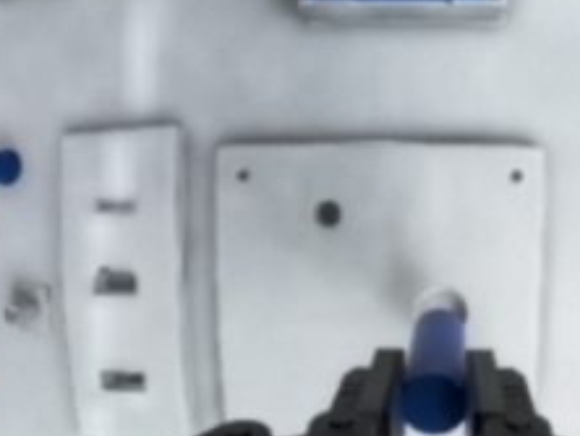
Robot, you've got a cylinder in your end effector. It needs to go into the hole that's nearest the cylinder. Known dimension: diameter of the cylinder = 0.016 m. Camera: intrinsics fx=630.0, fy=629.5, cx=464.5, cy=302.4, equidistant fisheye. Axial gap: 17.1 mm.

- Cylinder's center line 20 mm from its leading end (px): (437,358)
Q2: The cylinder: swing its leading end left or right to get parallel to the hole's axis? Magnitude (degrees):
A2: 1° left
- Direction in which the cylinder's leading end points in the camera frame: [-0.01, -0.30, 0.95]
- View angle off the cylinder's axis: 20°
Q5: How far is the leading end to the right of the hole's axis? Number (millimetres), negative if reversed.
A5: -0.4
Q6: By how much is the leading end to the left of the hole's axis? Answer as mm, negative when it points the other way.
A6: +0.4
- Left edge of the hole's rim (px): (414,312)
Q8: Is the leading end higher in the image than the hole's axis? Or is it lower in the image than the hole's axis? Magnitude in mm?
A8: 3.3 mm lower
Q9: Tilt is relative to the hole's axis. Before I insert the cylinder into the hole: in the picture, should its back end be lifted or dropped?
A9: Lifted
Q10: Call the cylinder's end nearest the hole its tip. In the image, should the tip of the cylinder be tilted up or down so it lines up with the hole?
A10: down
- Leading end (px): (439,333)
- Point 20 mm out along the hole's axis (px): (440,324)
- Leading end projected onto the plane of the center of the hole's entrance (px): (439,322)
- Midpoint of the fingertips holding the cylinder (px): (434,396)
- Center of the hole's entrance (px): (440,312)
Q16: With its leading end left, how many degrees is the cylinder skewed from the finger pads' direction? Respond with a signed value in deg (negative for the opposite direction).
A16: -1
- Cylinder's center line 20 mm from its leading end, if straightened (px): (438,348)
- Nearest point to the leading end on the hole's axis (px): (440,322)
